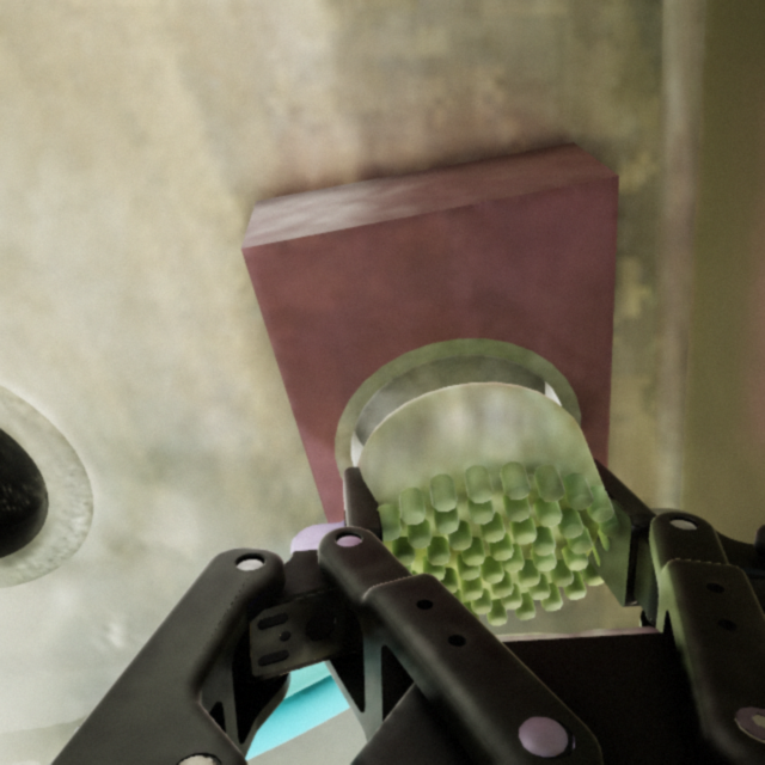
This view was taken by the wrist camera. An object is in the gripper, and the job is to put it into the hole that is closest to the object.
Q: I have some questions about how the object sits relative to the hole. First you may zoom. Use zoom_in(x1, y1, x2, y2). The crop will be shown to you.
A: zoom_in(220, 250, 600, 630)
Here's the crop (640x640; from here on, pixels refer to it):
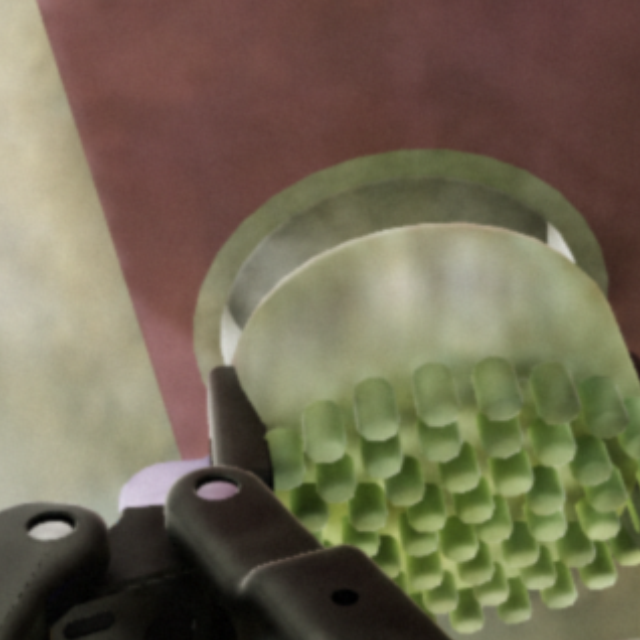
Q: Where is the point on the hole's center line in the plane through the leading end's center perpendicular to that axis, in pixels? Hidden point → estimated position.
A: [411, 369]
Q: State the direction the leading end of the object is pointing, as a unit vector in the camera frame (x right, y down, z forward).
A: [-0.07, -0.69, 0.72]
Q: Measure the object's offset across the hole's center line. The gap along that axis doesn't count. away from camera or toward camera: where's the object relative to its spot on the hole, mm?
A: toward camera, 4.8 mm
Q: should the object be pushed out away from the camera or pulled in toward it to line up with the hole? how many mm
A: pushed out away from the camera, 4.8 mm
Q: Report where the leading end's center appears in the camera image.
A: [416, 345]
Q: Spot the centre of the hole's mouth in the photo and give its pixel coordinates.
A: [401, 330]
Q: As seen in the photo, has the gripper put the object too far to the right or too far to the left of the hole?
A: It has put it too far to the right.
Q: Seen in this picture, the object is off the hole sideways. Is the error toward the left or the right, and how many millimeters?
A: Toward the right, 1.8 mm
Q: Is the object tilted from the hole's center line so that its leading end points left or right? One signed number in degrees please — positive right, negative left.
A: 3
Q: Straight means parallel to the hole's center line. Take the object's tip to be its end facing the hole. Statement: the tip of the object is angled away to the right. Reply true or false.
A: true
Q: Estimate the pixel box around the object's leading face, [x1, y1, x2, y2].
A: [238, 215, 595, 448]
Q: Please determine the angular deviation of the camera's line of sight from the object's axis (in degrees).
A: 52°
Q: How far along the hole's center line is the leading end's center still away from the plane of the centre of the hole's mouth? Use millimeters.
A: 10.2 mm
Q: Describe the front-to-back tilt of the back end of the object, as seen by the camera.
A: Leaning away from the camera
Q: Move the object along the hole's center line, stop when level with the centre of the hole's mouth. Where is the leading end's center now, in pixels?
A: [405, 306]
